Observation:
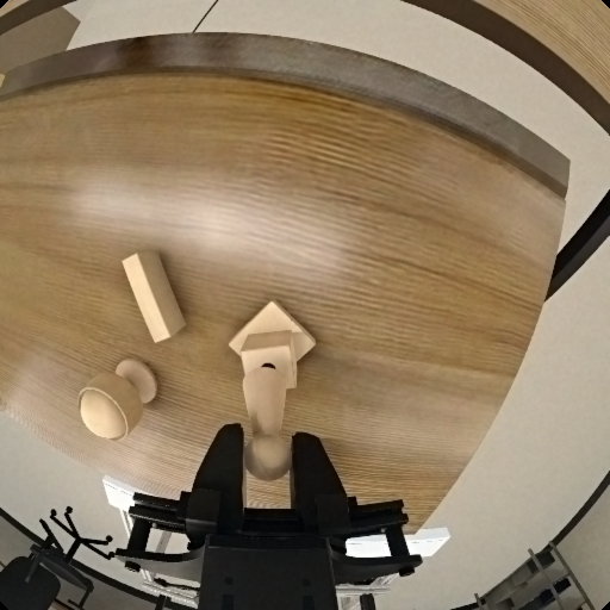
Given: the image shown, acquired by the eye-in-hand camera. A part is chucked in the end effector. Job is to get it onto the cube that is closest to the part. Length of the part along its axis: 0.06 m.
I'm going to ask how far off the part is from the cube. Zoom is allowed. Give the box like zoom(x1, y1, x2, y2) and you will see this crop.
zoom(140, 300, 330, 490)
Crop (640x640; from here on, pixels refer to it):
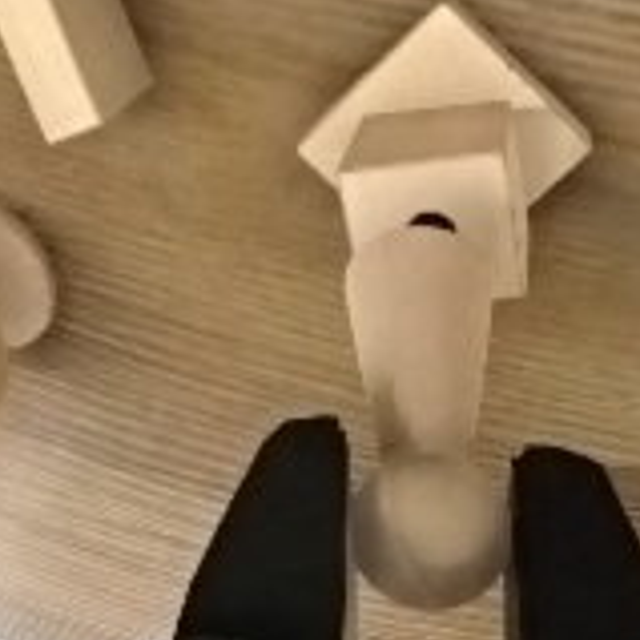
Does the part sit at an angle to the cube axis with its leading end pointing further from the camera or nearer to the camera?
nearer
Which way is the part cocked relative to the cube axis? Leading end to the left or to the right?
left
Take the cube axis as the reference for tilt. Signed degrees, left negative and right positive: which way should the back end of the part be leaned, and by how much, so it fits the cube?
-9°
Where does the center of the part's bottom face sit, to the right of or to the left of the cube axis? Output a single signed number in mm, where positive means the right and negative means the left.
-0.1
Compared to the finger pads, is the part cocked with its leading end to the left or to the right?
left
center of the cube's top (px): [431, 236]
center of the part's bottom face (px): [419, 284]
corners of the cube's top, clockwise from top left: [332, 169], [506, 151], [527, 298], [363, 312]
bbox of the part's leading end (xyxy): [344, 224, 494, 339]
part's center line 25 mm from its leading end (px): [423, 393]
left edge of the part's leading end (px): [345, 273]
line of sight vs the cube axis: 27°
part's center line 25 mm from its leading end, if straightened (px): [399, 369]
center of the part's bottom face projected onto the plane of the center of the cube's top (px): [431, 234]
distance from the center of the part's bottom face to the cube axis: 0.3 mm
